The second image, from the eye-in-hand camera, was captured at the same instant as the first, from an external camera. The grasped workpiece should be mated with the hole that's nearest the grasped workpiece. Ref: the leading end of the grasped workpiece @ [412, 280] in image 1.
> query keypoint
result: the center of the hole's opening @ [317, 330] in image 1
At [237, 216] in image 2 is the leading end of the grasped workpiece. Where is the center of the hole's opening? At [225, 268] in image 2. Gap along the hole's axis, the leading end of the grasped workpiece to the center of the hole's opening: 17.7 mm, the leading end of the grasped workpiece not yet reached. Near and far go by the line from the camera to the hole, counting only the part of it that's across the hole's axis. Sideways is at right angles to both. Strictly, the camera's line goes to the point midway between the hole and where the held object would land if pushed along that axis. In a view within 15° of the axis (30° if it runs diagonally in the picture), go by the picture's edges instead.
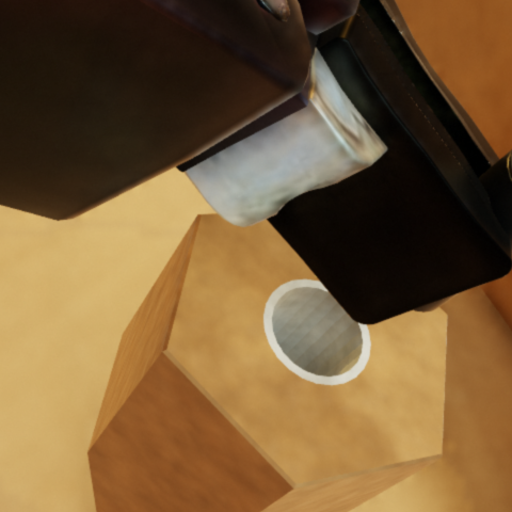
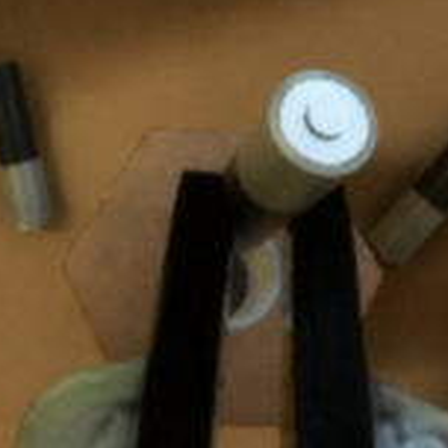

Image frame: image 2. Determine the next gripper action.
Tilt the grasped workpiece's rear end 3 degrees toward the bottom of the picture, pivoting on its leading end. Move the grasped workpiece 6 mm toward the bottom of the picture. Then slide it straight in.
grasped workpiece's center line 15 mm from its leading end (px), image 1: [483, 226]
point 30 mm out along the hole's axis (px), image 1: [427, 224]
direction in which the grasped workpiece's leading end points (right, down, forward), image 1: [-0.36, 0.46, 0.82]
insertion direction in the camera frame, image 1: [-0.32, 0.49, 0.81]
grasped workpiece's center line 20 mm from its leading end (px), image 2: [269, 182]
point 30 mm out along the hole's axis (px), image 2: [263, 246]
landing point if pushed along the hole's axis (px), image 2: [218, 233]
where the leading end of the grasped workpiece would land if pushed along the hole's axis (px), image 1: [350, 336]
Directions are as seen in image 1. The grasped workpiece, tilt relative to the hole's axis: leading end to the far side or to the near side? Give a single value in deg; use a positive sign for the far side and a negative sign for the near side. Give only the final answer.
0
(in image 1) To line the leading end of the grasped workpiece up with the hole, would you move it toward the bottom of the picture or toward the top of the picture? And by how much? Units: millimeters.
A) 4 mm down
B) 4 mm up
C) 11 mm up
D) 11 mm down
B
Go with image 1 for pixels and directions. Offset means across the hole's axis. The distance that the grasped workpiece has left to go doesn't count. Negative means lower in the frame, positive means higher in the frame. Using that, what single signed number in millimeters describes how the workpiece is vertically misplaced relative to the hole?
-4 mm
